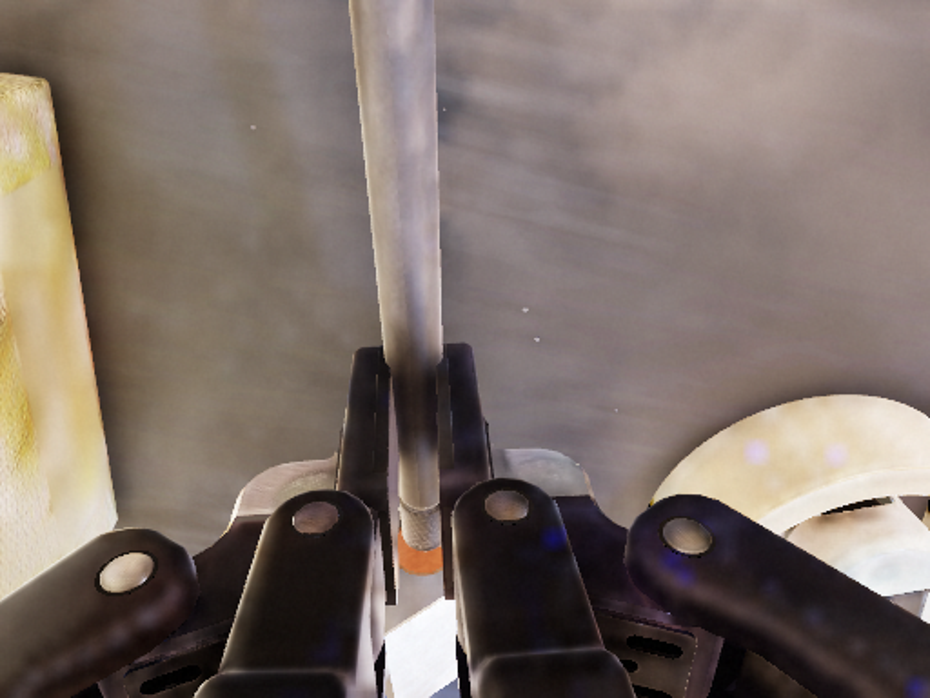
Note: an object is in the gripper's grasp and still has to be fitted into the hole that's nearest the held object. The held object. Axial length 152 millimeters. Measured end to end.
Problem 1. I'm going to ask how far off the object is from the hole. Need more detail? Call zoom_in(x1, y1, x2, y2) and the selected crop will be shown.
zoom_in(340, 410, 540, 610)
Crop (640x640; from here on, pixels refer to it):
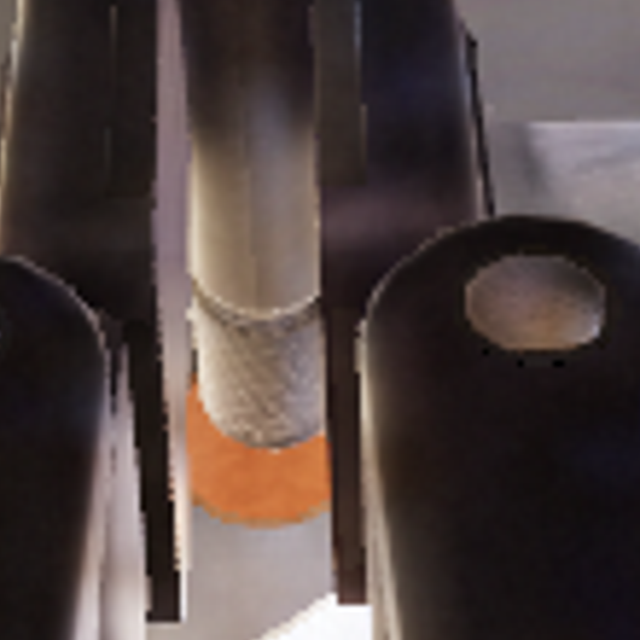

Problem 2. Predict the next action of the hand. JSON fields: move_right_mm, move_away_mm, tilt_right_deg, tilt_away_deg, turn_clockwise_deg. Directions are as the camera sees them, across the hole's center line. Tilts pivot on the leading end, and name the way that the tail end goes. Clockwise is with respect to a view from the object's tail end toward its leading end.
{"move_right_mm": -0.4, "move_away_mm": 0.3, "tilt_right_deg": -1, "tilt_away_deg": 0, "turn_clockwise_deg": 0}
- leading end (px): (272, 397)
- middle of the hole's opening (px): (269, 433)
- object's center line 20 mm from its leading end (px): (260, 207)
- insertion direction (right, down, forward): [0.01, 0.75, 0.67]

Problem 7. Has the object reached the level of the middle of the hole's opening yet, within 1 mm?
no
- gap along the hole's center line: 5 mm
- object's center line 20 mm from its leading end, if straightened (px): (255, 207)
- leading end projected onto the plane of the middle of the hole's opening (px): (275, 436)
